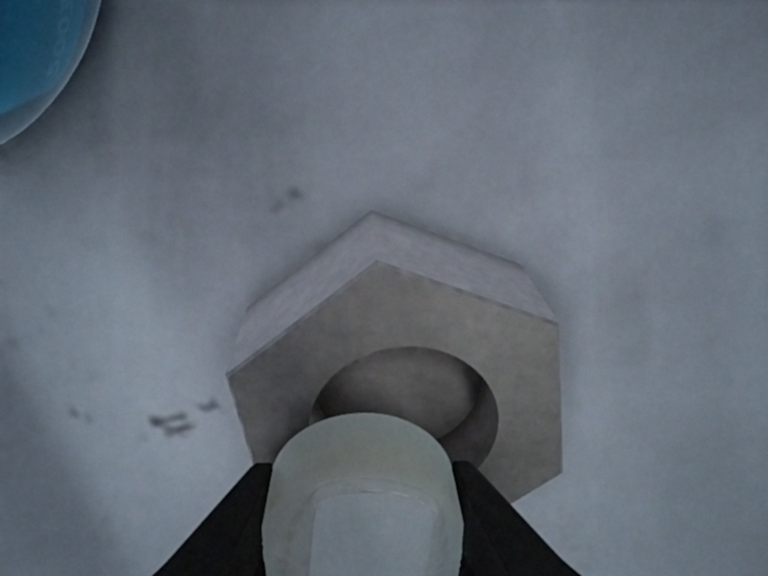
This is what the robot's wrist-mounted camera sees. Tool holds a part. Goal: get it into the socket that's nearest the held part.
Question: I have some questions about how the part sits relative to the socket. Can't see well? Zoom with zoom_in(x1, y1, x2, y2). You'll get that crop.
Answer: zoom_in(190, 126, 640, 576)
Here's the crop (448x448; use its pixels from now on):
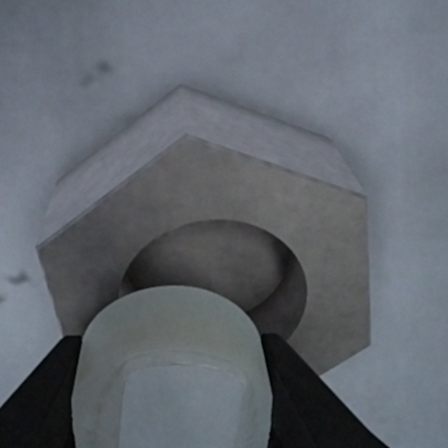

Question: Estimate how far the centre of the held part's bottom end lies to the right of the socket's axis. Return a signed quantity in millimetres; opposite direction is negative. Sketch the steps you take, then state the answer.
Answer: Leading end at [171, 357], socket at [213, 301]
Gap along the axis ≈ 5.1 mm
Pushed straight in, it lands at [170, 337]
Its miss has a component of 45.6 px to the left
Scale that way ≈ 5.59 px/mm
Offset = 45.6 / 5.59 = 8.2 mm
Answer: -8.2

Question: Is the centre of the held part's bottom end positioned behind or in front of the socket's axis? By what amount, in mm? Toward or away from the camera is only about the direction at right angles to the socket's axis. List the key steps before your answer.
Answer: Leading end at [171, 357], socket at [213, 301]
Gap along the axis ≈ 5.1 mm
Pushed straight in, it lands at [170, 337]
Its miss has a component of 32.8 px away from the viewer
Scale that way ≈ 4.44 px/mm
Offset = 32.8 / 4.44 = 7.4 mm
Answer: behind, 7.4 mm

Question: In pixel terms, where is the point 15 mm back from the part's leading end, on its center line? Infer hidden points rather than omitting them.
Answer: [172, 430]

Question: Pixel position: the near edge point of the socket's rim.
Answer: [208, 219]

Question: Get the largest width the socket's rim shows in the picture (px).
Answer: 189 px

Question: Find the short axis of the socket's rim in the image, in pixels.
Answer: 152 px

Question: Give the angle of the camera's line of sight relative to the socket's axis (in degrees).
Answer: 38°

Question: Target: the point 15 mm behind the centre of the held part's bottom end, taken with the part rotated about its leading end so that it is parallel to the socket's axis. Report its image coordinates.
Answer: [173, 428]

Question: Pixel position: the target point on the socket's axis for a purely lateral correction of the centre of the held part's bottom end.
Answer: [216, 320]
